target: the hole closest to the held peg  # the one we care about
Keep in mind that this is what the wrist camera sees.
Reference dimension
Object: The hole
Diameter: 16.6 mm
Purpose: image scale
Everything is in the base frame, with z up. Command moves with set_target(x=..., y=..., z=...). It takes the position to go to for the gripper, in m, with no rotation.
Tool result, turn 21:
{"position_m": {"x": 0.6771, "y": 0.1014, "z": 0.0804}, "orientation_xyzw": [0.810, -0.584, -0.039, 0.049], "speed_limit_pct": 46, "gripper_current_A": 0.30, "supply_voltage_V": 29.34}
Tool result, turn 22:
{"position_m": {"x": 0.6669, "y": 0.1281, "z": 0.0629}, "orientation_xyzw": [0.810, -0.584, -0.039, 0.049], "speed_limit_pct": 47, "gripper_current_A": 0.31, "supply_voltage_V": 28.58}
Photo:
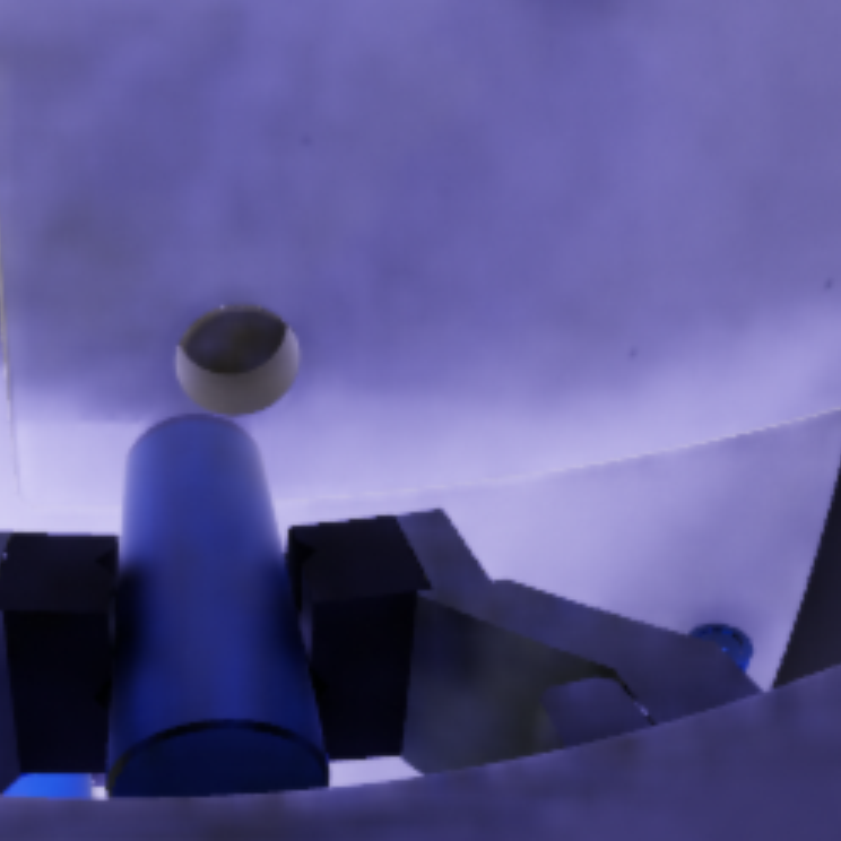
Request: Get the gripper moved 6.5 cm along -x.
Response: set_target(x=0.6019, y=0.1281, z=0.0629)
